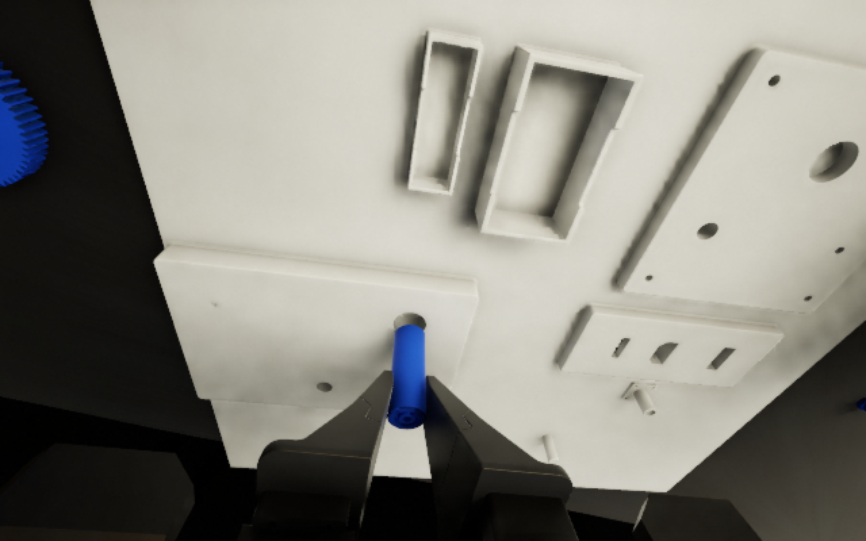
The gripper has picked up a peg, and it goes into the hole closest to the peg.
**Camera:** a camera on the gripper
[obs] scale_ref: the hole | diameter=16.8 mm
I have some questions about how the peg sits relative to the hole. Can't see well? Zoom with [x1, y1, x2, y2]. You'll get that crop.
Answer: [330, 300, 500, 470]
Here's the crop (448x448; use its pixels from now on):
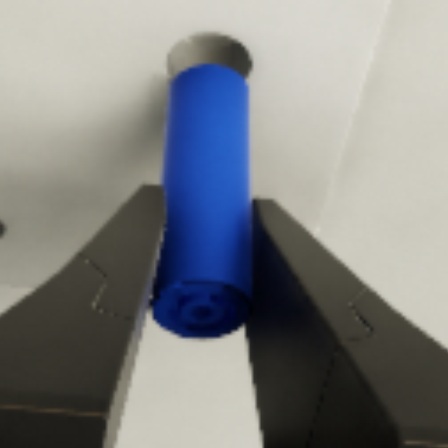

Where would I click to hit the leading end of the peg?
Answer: x=208, y=92

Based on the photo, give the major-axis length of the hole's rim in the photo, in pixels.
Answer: 86 px

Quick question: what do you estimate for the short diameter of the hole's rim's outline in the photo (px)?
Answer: 61 px

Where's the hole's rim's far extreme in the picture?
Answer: x=207, y=95

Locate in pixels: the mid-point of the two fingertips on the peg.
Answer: x=210, y=207

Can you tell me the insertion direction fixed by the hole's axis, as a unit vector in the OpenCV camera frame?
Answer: [-0.02, -0.60, 0.80]

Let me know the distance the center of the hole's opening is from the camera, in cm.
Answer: 19.9 cm

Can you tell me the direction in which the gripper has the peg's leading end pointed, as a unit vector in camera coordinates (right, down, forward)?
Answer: [-0.03, -0.58, 0.81]

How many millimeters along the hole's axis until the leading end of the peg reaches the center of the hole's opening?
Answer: 2 mm

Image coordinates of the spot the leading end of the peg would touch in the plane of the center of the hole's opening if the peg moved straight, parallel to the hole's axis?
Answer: x=209, y=85

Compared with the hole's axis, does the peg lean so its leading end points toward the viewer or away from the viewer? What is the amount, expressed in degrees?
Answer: Away, 1°

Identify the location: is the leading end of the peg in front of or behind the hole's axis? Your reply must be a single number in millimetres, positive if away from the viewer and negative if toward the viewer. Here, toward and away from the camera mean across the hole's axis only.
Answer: 6

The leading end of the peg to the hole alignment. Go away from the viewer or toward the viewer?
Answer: Toward

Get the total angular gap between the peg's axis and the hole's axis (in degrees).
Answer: 1°
